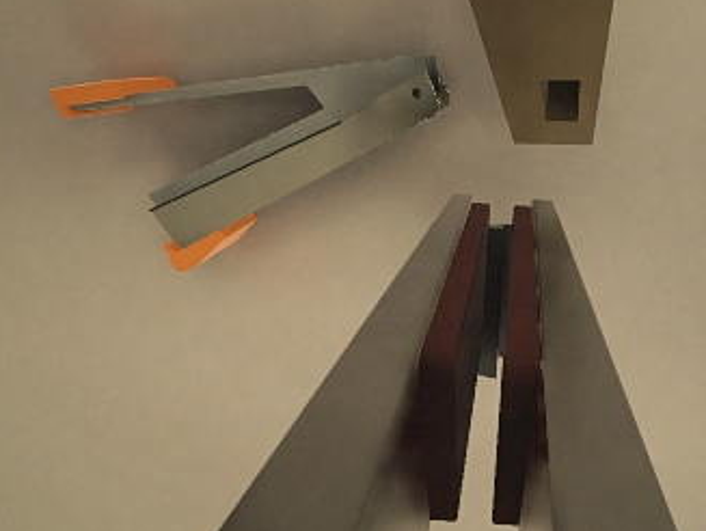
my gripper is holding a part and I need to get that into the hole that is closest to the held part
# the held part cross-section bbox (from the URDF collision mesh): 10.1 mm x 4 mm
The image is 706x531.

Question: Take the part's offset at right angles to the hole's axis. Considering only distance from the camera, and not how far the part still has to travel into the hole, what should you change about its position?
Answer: Move it closer to the camera
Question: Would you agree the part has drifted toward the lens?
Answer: No
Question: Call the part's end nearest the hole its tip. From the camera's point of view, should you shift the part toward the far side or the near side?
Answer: The near side
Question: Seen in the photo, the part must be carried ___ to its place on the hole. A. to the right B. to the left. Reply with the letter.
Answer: A
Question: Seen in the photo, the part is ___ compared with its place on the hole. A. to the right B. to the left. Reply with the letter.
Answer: B
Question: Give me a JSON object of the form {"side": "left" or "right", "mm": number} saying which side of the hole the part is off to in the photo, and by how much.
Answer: {"side": "left", "mm": 7.1}
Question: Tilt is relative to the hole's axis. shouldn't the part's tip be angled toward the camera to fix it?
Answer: no
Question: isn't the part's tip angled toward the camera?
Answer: yes
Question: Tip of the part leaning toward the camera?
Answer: Yes
